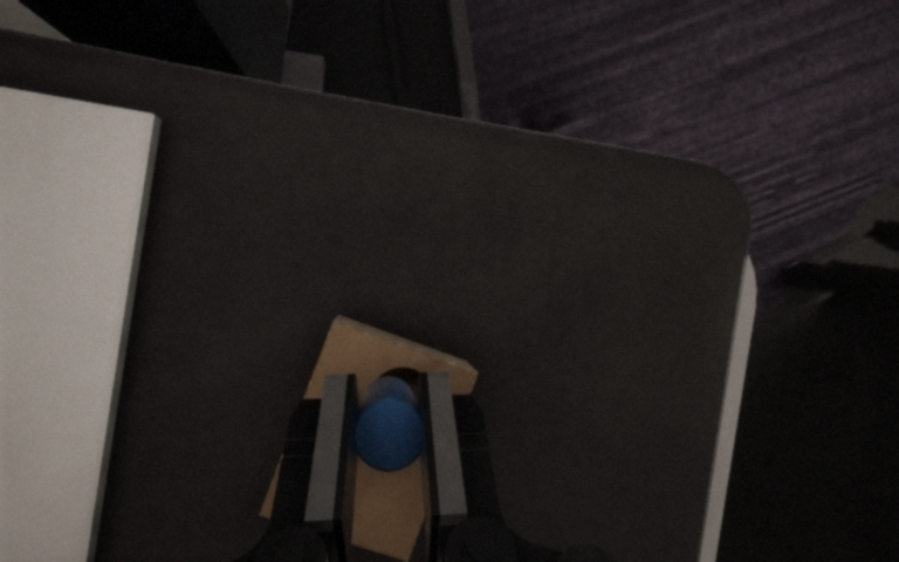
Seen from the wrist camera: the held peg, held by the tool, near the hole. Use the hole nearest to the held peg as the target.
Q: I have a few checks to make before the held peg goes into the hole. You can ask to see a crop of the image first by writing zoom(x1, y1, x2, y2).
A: zoom(300, 340, 480, 520)
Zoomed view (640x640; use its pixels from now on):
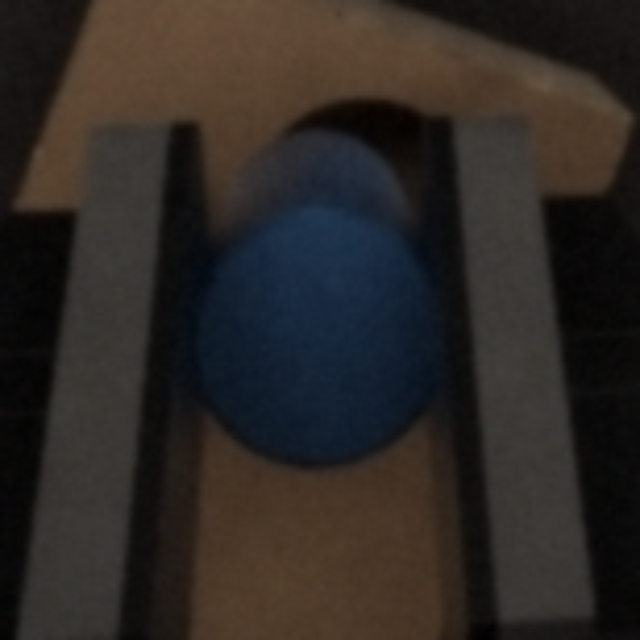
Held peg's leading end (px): (314, 222)
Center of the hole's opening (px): (362, 212)
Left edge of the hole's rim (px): (247, 215)
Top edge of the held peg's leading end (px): (314, 129)

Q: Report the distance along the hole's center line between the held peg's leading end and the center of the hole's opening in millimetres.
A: Unclear when looking along the axis: roughly 0 to 11 mm. A look from the side would help.
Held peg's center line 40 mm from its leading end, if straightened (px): (323, 361)
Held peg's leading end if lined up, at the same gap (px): (363, 219)
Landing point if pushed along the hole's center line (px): (314, 215)

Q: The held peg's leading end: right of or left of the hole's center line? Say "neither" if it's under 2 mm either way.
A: Left

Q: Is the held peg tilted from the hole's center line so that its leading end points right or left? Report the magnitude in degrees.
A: 0 degrees

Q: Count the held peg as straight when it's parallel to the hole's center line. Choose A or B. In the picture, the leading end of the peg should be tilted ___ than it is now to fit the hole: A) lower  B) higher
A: B

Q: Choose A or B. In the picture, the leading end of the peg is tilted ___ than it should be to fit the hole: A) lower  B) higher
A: A
